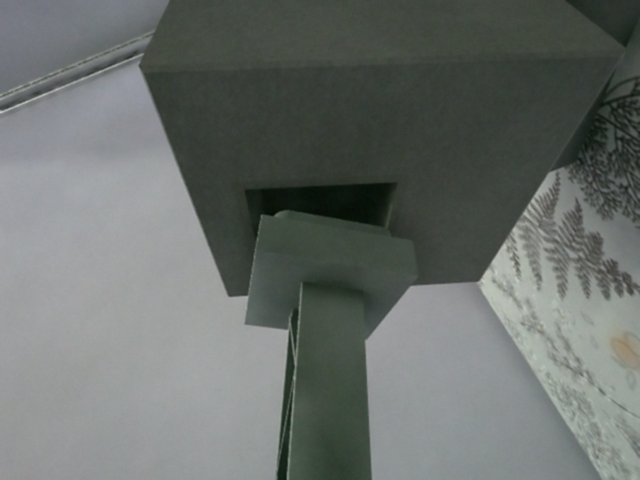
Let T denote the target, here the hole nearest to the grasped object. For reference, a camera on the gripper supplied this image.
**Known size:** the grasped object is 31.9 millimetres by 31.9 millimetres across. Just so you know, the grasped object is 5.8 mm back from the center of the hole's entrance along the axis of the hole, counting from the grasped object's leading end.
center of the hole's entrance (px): (321, 234)
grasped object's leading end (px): (322, 253)
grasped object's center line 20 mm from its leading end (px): (320, 329)
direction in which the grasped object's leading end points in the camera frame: [0.03, -0.78, 0.62]
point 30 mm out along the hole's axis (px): (332, 348)
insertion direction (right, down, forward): [-0.07, -0.78, 0.62]
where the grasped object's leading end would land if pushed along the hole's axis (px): (320, 234)
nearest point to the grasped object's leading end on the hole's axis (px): (323, 252)
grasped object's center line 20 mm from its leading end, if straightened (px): (329, 329)
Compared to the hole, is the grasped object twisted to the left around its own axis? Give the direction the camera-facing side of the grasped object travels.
no
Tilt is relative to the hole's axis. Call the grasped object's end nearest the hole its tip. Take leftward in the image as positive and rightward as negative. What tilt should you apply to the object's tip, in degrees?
6°
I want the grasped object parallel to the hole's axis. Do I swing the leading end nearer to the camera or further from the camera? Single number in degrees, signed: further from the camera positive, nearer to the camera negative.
-1
